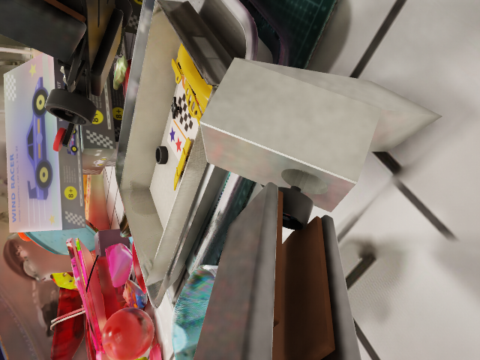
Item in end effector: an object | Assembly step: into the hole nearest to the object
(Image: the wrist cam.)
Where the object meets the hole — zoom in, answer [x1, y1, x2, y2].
[260, 140, 360, 240]
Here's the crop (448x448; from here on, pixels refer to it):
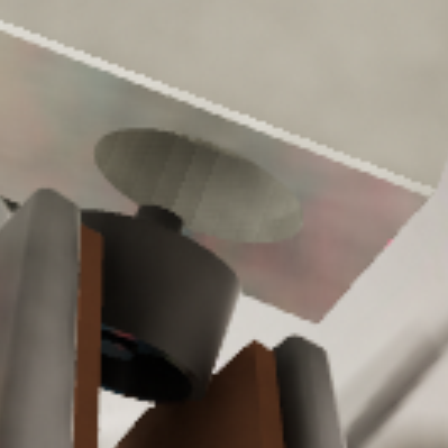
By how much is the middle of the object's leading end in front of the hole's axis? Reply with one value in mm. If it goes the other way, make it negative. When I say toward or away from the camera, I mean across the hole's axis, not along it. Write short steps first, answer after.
Leading end at (160, 216), hole at (196, 187)
Gap along the axis ≈ 2.7 mm
Pushed straight in, it lands at (171, 188)
Its miss has a component of 9.7 px away from the viewer
Scale that way ≈ 4.95 px/mm
Offset = 9.7 / 4.95 = 2.0 mm
Final answer: -2.0
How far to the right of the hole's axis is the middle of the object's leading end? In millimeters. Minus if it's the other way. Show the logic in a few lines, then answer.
Leading end at (160, 216), hole at (196, 187)
Gap along the axis ≈ 2.7 mm
Pushed straight in, it lands at (171, 188)
Its miss has a component of 22.4 px to the left
Scale that way ≈ 12.49 px/mm
Offset = 22.4 / 12.49 = 1.8 mm
Final answer: -1.8
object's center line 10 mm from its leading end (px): (119, 326)
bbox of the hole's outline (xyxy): [93, 128, 303, 242]
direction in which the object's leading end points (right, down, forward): [0.38, -0.85, 0.35]
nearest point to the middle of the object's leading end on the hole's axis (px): (185, 216)
